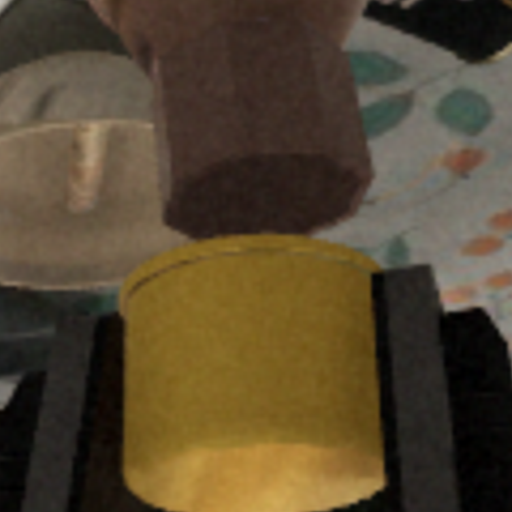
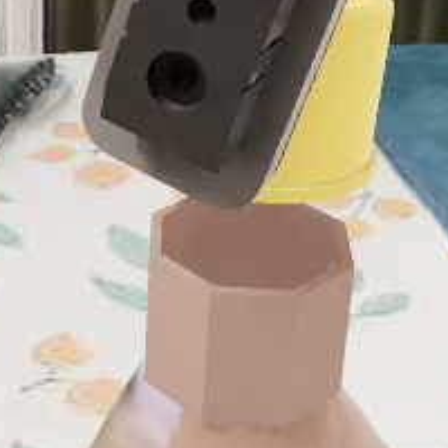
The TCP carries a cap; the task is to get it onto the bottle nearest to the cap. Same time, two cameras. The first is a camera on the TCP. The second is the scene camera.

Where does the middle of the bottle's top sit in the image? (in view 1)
x=268, y=201

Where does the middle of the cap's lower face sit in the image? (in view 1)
x=254, y=294

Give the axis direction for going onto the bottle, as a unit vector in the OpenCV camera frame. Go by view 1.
[-0.14, -0.80, 0.59]

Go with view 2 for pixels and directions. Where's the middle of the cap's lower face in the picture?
x=244, y=147

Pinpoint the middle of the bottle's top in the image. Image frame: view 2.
x=249, y=238

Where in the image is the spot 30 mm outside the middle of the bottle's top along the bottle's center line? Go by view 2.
x=266, y=15

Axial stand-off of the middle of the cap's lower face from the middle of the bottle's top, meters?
0.0104 m

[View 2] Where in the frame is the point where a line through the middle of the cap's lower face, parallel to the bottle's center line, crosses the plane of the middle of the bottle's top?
x=239, y=219

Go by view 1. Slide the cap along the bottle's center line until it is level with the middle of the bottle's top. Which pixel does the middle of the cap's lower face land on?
x=243, y=217

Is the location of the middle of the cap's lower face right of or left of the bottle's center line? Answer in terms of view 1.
Left

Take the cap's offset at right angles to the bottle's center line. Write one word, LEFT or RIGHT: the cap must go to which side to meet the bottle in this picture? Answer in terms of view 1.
RIGHT

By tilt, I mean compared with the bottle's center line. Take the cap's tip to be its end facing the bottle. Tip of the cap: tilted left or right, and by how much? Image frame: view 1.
Right by 6°

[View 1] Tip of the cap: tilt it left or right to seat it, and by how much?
Left by 6°

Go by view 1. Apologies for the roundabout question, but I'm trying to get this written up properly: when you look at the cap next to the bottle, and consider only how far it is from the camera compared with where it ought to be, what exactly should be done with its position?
Move it closer to the camera

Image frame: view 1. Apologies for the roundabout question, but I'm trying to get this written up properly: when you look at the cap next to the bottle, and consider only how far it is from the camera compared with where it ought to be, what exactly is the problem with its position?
It's too far from the camera

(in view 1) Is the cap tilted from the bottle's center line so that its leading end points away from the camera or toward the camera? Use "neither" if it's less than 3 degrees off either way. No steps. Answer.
neither

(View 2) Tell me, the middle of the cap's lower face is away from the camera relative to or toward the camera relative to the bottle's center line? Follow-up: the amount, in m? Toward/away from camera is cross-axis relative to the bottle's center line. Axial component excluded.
Away, 0.0045 m

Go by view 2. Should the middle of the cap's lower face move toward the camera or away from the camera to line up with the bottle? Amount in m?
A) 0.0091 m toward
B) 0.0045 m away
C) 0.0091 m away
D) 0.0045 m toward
D

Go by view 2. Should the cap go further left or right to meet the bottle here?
right

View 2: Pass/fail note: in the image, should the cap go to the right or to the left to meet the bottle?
To the right
